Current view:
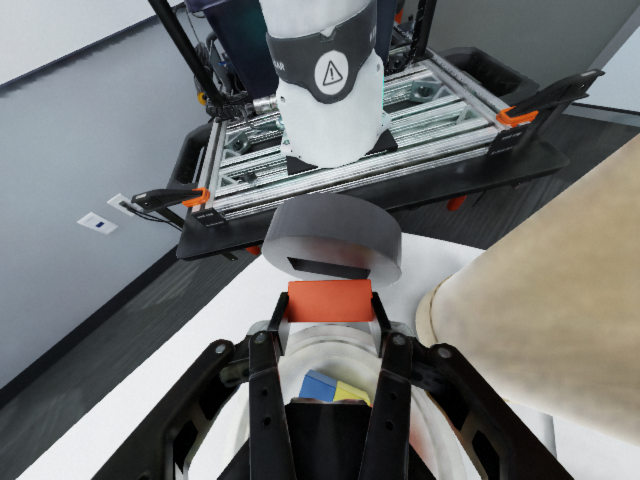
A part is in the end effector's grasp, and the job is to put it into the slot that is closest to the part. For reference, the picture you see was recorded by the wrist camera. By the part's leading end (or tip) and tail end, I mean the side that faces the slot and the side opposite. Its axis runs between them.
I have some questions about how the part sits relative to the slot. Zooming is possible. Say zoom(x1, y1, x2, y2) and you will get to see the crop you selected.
zoom(240, 210, 420, 390)
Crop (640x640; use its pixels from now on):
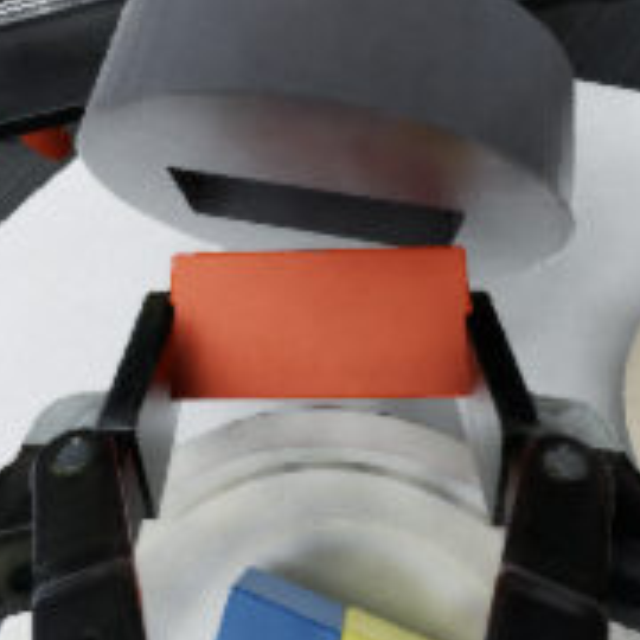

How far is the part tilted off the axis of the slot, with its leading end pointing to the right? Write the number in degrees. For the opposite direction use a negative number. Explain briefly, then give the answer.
Leading end at (317, 256)
20 mm back along its center line: (321, 353)
If it were straight, that would be at (301, 351)
The difference has a component of 20.2 px to the right
At about 4.84 px/mm, that's 20.2 / 4.84 = 4.2 mm
Its tail end leans asin(4.2 / 20) = 12° that way, so its leading end points to the left
Answer: -12

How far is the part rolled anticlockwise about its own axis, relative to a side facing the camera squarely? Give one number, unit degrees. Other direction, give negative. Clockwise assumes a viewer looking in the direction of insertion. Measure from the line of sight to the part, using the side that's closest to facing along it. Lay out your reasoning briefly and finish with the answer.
Across its leading end, its midline runs from (185, 260) to (454, 253)
Square to the camera, that would run from (184, 259) to (453, 253)
So it's rolled about 1° anticlockwise
Answer: 1

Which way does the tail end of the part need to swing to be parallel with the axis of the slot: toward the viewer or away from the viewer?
toward

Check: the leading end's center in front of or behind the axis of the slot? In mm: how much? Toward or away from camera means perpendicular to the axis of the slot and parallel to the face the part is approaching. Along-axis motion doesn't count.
Hard to tell from this view: somewhere between 0.0 mm and 11.0 mm behind. A closer look or another angle would help.

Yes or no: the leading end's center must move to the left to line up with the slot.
yes

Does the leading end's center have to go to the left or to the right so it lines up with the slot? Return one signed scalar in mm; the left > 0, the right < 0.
2.6

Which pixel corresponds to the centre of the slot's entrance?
(313, 212)

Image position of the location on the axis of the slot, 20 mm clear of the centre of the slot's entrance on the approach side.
(297, 302)

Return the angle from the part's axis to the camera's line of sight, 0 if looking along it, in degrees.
84

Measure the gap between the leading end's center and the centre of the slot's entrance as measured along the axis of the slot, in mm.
9.1

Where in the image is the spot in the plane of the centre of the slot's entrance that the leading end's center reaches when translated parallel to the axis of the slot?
(324, 217)
